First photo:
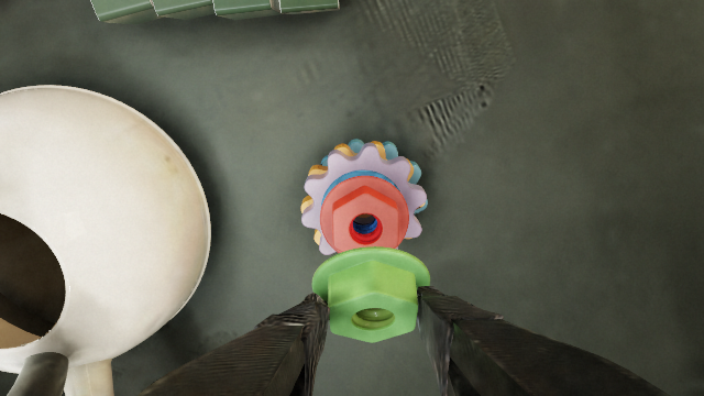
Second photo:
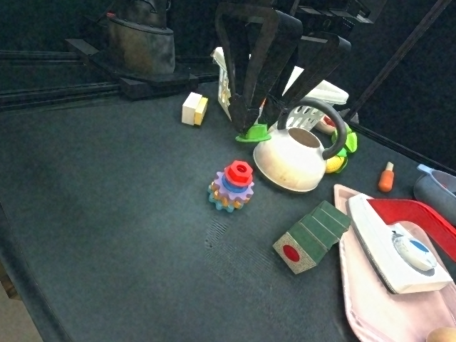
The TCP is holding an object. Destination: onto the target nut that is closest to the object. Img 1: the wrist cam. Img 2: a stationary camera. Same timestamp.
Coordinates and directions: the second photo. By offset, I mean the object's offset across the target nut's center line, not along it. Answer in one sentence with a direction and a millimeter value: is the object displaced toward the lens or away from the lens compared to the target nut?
It is displaced 1 mm away from the lens.
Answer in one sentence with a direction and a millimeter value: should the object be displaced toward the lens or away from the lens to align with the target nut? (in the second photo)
It should be displaced 1 mm toward the lens.
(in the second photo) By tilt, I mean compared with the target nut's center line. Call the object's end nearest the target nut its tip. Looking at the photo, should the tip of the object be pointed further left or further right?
It should be pointed further left.
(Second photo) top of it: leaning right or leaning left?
left
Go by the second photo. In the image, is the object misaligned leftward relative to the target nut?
Yes
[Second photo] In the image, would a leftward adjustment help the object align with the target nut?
No
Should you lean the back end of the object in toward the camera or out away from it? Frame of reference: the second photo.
toward
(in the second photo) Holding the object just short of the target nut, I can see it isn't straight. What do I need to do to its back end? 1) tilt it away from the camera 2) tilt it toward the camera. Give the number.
2
